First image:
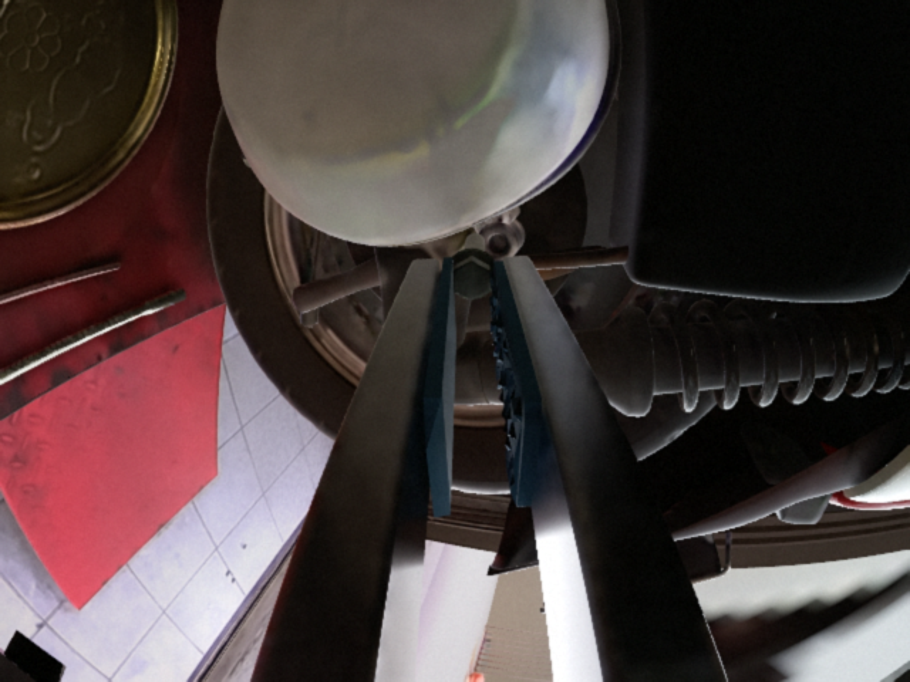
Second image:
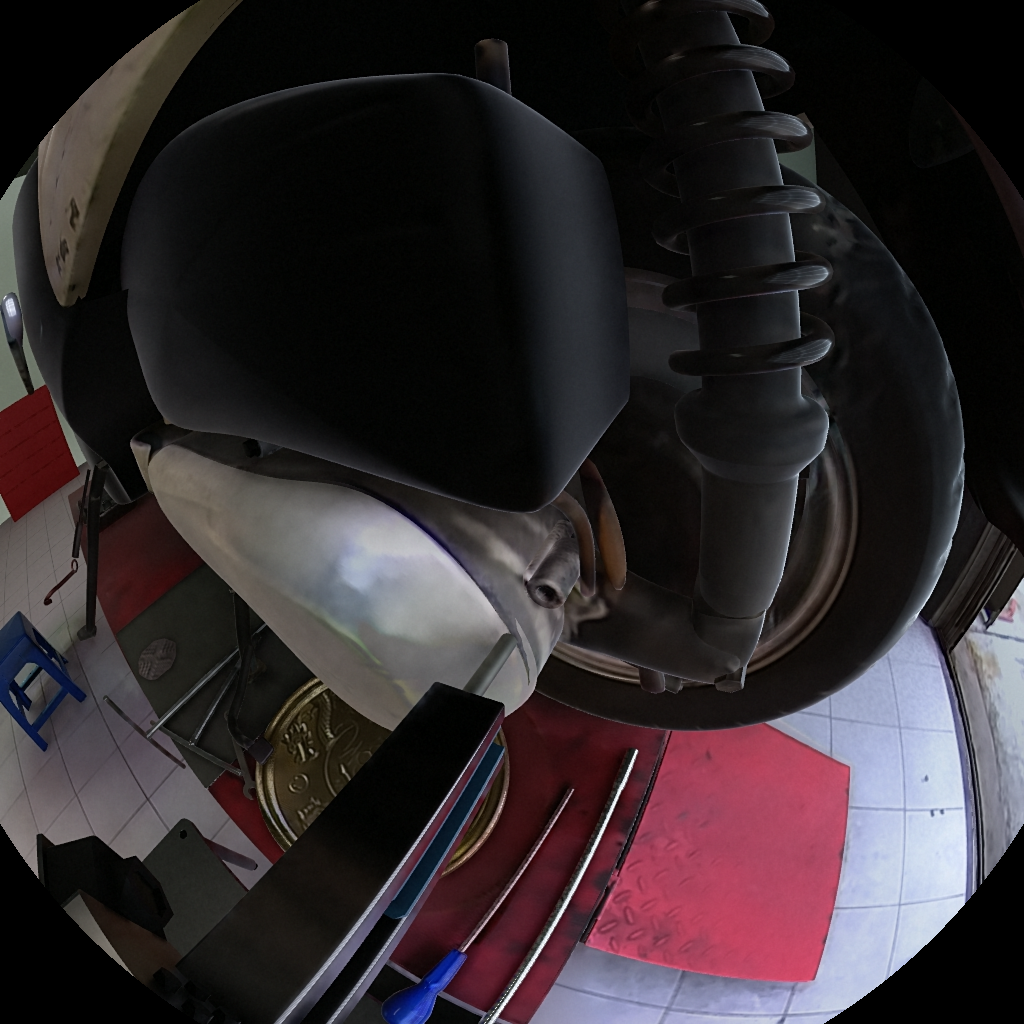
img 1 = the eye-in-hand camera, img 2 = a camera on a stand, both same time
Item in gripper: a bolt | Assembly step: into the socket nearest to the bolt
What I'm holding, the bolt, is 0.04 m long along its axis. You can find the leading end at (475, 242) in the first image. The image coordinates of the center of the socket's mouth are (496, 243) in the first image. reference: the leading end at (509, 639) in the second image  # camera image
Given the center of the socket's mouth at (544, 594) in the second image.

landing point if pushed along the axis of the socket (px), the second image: (536, 598)
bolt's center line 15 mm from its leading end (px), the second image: (489, 668)
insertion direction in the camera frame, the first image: [0.25, -0.36, 0.90]

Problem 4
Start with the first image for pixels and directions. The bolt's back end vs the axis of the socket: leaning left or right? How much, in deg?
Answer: 11° right

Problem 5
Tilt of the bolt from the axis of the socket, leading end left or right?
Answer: left

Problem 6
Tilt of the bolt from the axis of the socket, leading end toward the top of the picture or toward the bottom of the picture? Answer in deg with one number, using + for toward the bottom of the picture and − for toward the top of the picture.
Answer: -4
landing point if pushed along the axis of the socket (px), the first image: (487, 234)
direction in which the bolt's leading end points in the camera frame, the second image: [0.40, -0.37, 0.84]
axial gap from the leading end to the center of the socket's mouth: 21 mm
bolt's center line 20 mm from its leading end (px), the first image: (473, 258)
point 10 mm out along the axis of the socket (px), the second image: (532, 613)

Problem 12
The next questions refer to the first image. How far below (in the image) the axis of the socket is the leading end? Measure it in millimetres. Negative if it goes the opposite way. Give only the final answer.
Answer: -3
